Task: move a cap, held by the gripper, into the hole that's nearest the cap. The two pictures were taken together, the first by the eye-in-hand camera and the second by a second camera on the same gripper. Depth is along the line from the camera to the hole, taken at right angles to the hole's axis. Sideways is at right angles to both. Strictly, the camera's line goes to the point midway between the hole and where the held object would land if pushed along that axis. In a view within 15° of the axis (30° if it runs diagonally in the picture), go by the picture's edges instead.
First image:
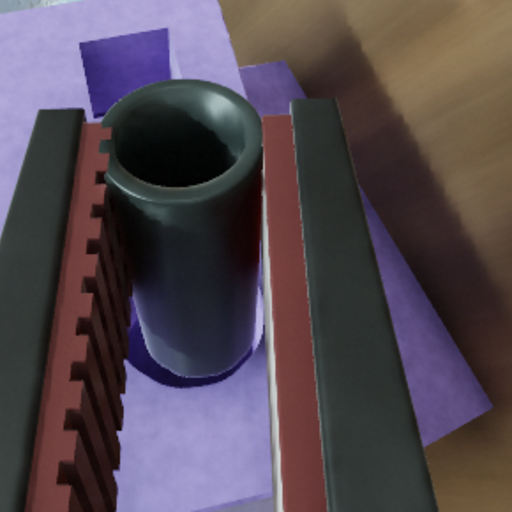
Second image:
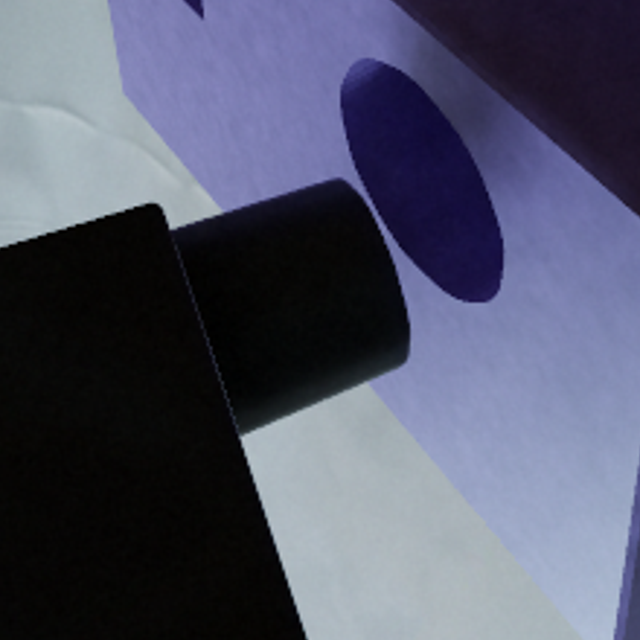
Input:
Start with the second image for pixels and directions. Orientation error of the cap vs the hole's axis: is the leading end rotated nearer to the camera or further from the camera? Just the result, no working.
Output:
nearer
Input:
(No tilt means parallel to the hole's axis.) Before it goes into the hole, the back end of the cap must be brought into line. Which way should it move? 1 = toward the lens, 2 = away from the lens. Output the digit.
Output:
1
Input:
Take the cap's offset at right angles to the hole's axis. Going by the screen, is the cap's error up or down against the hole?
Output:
The error is down on the screen.
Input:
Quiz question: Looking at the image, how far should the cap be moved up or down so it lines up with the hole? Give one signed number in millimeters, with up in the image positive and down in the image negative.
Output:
+4.2 mm
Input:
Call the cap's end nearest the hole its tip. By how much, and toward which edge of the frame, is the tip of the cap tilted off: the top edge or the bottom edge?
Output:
9.5° toward the bottom edge
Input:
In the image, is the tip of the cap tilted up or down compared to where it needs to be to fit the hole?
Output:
down
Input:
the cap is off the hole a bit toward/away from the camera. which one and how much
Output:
toward, 3.4 mm
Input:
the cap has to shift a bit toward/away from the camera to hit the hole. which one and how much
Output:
away, 3.4 mm
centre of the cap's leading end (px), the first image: (199, 328)
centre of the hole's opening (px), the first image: (188, 312)
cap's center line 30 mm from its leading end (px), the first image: (184, 185)
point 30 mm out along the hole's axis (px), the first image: (187, 224)
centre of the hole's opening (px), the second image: (417, 180)
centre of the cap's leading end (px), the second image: (374, 268)
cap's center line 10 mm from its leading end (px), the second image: (254, 313)
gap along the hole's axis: 8.4 mm
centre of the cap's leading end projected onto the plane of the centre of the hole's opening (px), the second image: (458, 218)
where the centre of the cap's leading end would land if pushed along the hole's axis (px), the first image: (198, 347)
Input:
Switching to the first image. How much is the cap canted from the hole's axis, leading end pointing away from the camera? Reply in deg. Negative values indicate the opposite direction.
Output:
-11.7
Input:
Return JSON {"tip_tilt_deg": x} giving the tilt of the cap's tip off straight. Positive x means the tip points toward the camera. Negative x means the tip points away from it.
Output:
{"tip_tilt_deg": 11.7}
